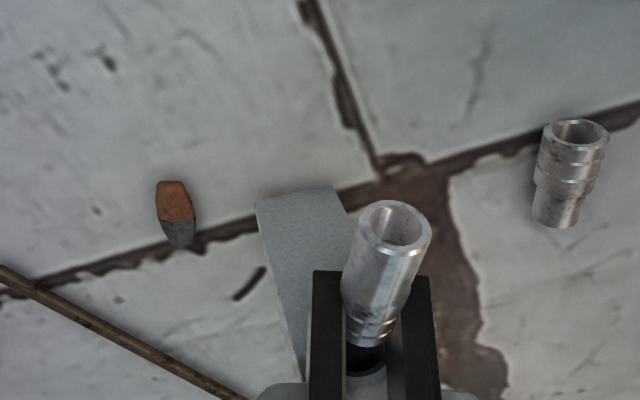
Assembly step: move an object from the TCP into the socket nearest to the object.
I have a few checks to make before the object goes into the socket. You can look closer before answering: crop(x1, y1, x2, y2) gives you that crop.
crop(200, 110, 490, 400)
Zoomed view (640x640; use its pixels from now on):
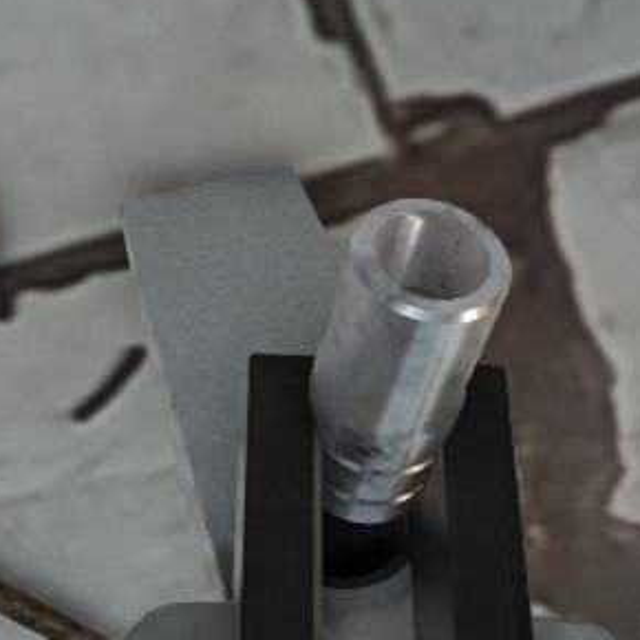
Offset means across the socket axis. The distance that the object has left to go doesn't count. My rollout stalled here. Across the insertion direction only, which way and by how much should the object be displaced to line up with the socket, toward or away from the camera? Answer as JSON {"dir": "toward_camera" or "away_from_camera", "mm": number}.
{"dir": "away_from_camera", "mm": 1.4}
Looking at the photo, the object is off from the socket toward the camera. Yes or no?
Yes
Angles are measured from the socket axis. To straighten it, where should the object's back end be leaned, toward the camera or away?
It should be leaned away from the camera.
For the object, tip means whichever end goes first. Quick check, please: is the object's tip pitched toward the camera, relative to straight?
No
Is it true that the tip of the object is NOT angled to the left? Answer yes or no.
no
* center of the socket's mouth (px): (344, 517)
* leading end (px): (359, 462)
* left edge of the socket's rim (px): (278, 518)
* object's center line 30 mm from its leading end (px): (412, 311)
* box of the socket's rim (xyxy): [278, 462, 411, 577]
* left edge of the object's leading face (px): (291, 456)
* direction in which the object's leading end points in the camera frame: [-0.11, 0.68, 0.72]
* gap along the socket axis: 13.4 mm
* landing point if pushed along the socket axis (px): (360, 526)
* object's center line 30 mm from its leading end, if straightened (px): (355, 282)
